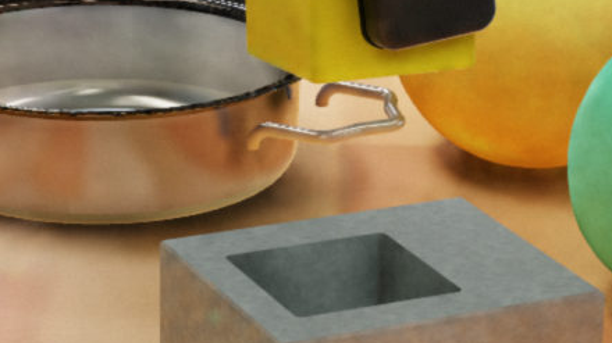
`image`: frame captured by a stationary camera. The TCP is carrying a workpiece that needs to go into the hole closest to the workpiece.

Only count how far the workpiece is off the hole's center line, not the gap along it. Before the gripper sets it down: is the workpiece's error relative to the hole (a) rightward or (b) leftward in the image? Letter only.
a

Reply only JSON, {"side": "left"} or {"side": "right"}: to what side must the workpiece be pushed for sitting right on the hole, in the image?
{"side": "left"}

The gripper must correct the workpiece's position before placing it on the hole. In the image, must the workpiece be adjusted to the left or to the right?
To the left

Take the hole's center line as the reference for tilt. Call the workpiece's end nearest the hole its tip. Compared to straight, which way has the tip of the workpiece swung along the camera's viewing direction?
Toward the camera

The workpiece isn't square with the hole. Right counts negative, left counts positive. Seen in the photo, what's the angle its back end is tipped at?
2.3°

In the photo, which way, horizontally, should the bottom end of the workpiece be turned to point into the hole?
Left

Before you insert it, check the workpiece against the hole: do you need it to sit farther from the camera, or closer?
Closer

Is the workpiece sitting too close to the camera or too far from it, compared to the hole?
Too far

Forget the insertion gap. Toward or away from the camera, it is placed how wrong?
Too far away from the camera
